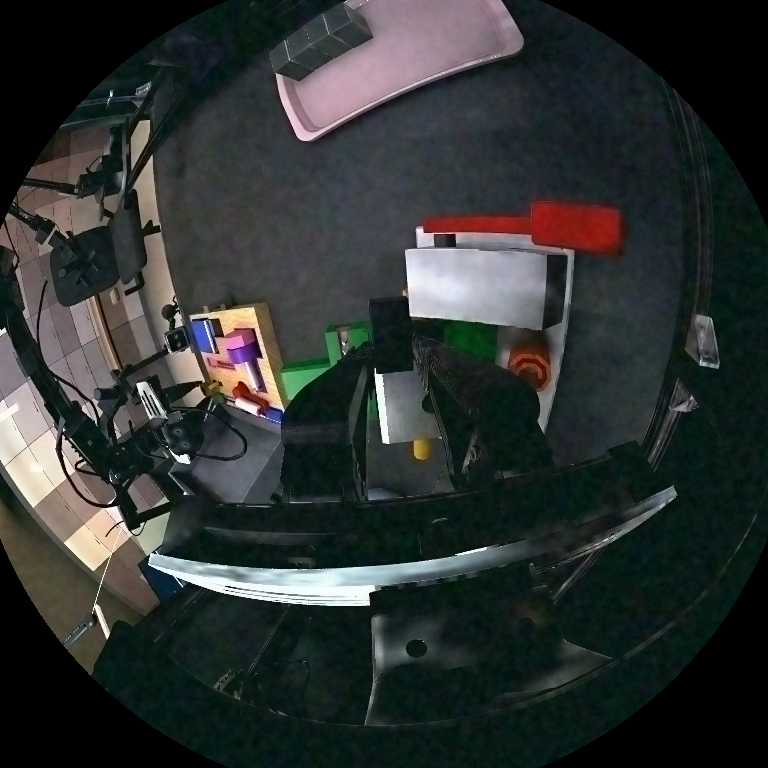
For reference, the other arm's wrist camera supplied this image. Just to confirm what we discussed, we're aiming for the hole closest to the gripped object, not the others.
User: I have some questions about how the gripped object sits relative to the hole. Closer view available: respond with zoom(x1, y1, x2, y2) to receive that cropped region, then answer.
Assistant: zoom(170, 330, 270, 430)
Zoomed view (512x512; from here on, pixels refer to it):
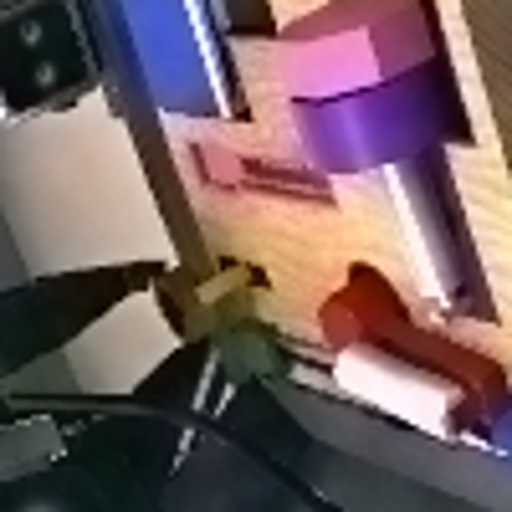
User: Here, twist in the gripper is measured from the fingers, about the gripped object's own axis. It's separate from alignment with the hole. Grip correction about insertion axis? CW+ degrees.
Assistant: +12°
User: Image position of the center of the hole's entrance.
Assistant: [243, 272]
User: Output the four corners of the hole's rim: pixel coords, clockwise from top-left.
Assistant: [215, 254], [264, 267], [273, 291], [224, 277]
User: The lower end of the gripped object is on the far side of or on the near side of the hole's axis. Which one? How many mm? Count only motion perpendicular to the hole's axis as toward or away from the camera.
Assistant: Unclear from this view: somewhere between 0.0 mm and 22.0 mm to the far side. I'd look again from closer, or from another side.
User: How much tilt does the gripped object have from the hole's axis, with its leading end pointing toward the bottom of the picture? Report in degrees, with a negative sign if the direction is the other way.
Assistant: 2
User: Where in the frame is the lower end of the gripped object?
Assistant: [233, 275]
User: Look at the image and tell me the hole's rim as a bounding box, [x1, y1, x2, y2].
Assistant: [215, 254, 273, 291]
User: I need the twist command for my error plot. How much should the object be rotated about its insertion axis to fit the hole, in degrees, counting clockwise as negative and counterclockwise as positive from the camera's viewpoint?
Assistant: -18°
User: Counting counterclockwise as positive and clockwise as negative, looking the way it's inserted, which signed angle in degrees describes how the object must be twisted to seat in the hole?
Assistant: -18°
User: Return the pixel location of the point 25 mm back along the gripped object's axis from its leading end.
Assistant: [178, 307]
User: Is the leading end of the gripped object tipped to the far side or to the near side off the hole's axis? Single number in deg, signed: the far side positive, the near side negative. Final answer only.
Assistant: -2
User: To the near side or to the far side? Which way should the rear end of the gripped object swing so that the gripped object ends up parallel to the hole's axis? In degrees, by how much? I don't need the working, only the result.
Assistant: Near side, 2 degrees
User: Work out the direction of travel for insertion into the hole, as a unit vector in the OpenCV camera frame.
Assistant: [0.47, -0.47, 0.75]
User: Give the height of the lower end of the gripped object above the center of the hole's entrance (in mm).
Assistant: 1.8 mm
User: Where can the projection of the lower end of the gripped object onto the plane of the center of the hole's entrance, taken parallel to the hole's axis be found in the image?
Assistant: [237, 273]
